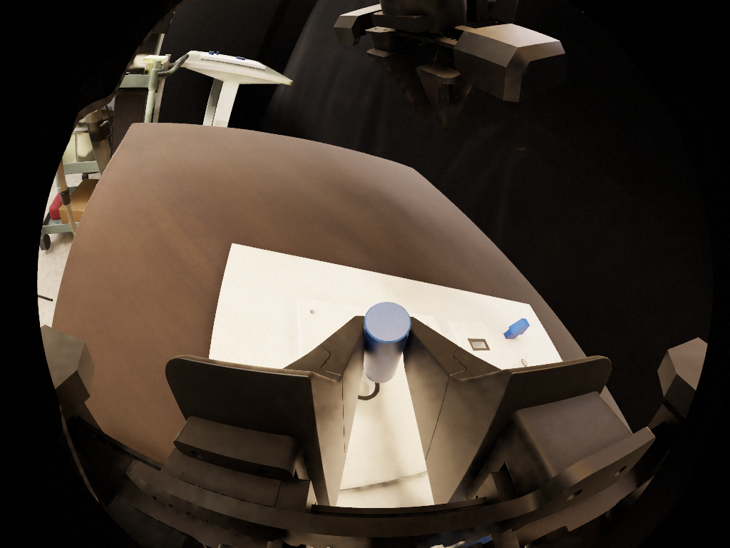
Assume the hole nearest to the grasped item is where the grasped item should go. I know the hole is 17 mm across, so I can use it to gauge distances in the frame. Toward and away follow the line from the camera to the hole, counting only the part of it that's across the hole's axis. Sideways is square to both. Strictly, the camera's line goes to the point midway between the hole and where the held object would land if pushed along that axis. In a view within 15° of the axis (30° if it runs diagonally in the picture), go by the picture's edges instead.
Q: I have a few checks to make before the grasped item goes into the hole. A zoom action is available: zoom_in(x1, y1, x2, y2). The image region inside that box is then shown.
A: zoom_in(290, 280, 470, 460)
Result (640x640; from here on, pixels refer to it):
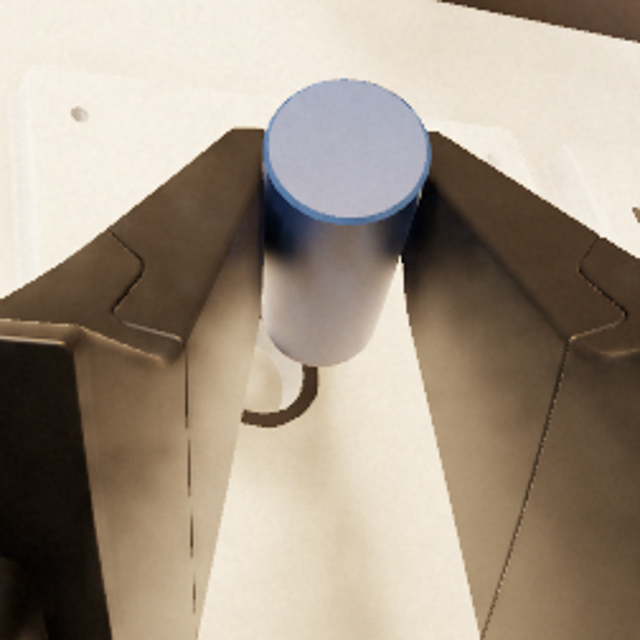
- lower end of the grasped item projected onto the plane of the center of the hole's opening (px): [264, 365]
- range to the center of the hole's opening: 15.0 cm
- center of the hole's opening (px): [255, 362]
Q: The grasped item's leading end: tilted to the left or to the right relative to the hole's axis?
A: right
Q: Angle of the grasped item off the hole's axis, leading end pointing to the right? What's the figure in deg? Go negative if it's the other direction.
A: 11
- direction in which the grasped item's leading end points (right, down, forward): [-0.01, 0.63, 0.78]
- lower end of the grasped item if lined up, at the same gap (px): [310, 310]
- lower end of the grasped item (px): [320, 313]
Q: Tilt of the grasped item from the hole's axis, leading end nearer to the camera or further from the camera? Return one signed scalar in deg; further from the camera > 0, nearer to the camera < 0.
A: 24
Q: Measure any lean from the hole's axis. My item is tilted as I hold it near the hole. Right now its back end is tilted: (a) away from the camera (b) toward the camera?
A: b
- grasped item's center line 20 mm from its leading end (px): [329, 261]
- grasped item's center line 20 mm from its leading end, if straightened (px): [394, 242]
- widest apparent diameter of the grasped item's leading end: 115 px
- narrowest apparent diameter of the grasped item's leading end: 105 px
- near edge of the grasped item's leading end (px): [283, 355]
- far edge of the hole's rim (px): [287, 332]
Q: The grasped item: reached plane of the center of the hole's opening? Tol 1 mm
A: no
